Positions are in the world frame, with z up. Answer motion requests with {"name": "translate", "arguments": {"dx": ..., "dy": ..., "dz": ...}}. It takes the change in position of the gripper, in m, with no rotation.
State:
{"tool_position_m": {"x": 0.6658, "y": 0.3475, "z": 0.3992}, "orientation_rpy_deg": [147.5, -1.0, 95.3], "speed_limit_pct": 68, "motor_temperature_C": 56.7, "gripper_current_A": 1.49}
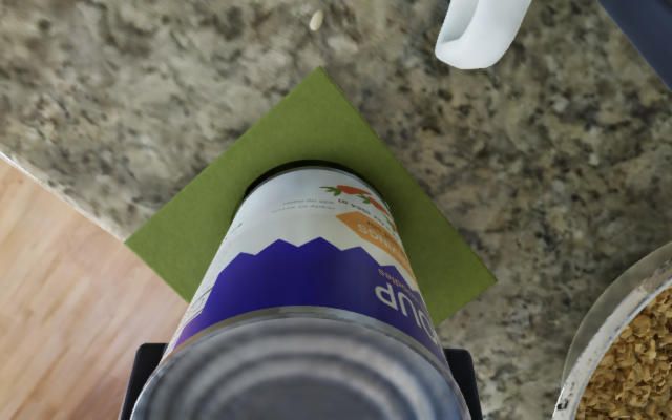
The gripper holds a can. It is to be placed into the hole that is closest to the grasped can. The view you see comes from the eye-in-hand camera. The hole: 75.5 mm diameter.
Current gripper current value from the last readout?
1.49 A
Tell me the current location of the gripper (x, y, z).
{"x": 0.6658, "y": 0.3475, "z": 0.3992}
